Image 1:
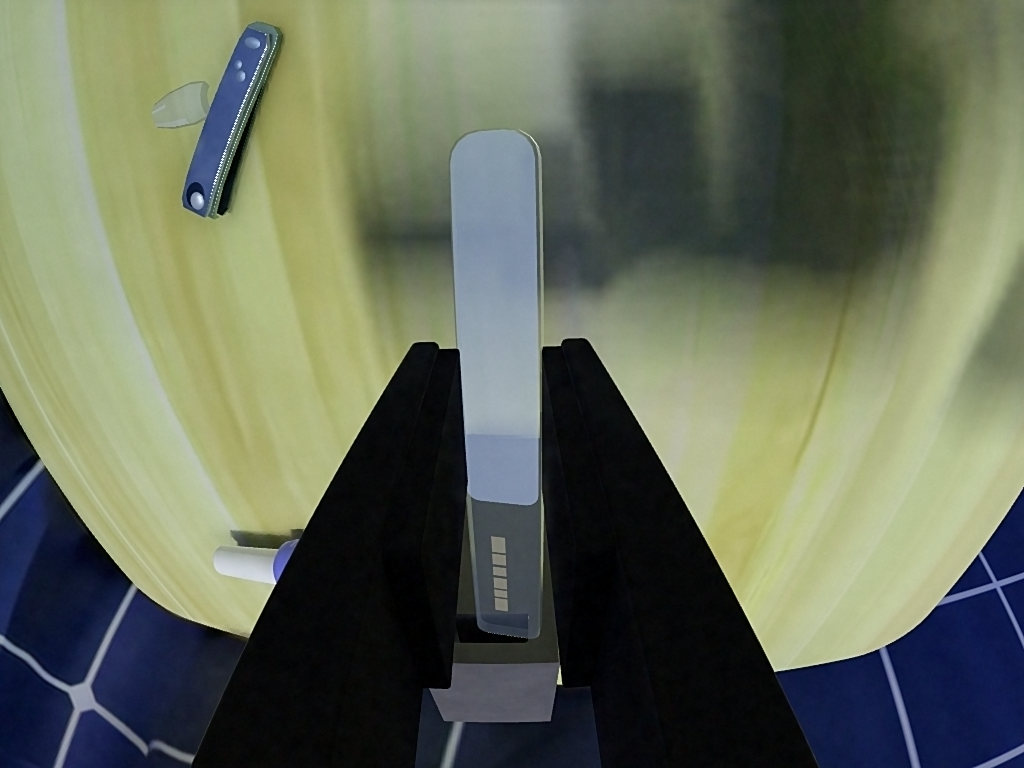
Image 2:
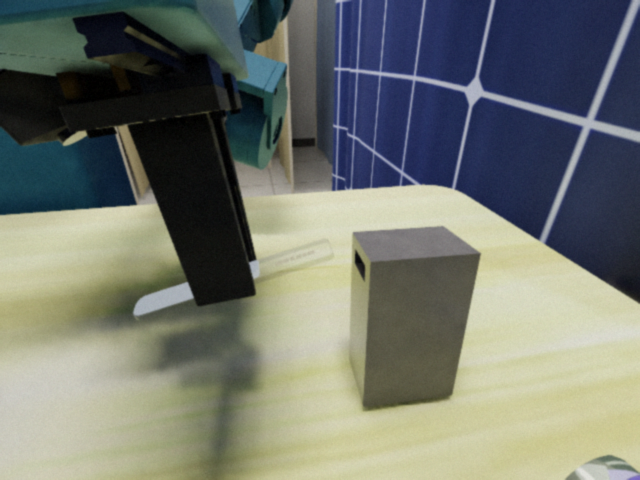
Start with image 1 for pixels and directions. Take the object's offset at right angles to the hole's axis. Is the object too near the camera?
Yes
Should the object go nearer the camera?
No
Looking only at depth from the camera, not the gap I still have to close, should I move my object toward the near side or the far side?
Toward the far side.
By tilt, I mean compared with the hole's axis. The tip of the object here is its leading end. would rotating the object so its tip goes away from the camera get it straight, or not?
yes
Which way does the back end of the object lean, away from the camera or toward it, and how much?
Away from the camera, 15 degrees.
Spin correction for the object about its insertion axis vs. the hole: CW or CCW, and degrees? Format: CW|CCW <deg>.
CCW 13
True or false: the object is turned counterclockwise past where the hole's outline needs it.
False
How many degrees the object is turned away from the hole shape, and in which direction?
13° clockwise
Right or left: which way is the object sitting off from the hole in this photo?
right
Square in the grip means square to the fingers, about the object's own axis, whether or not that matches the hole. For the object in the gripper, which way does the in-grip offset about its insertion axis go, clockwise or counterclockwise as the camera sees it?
clockwise
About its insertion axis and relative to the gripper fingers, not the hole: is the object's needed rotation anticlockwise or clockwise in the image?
anticlockwise
